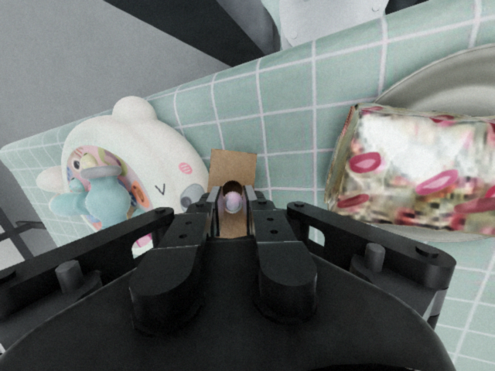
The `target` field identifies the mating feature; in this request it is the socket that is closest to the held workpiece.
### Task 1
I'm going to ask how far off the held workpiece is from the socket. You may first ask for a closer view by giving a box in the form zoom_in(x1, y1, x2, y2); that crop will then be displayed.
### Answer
zoom_in(180, 170, 280, 270)
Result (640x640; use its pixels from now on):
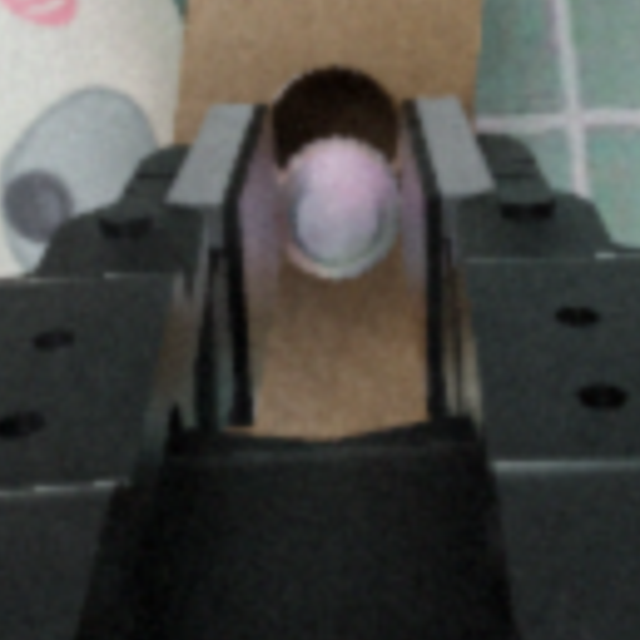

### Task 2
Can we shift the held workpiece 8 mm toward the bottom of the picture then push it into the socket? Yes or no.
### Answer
No. That move goes the wrong way. Shift the held workpiece 8 mm toward the top of the picture. Then push it straight in.
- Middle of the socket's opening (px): (334, 138)
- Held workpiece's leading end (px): (338, 198)
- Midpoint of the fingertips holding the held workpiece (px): (338, 201)
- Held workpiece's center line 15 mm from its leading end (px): (337, 211)
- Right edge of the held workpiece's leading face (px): (401, 197)
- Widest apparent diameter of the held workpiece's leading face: 127 px
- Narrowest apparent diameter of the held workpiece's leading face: 125 px
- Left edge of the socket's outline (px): (261, 138)
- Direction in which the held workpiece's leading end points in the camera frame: [-0.08, -0.01, 1.00]
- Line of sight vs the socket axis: 3.3°

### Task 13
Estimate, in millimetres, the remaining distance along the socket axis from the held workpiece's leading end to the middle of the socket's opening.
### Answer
Can't tell exactly when looking along the axis: probably 0 to 6 mm. A side view would help.
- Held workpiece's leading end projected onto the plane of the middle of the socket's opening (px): (337, 198)
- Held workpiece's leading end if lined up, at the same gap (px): (334, 138)
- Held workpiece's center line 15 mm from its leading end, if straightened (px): (338, 212)
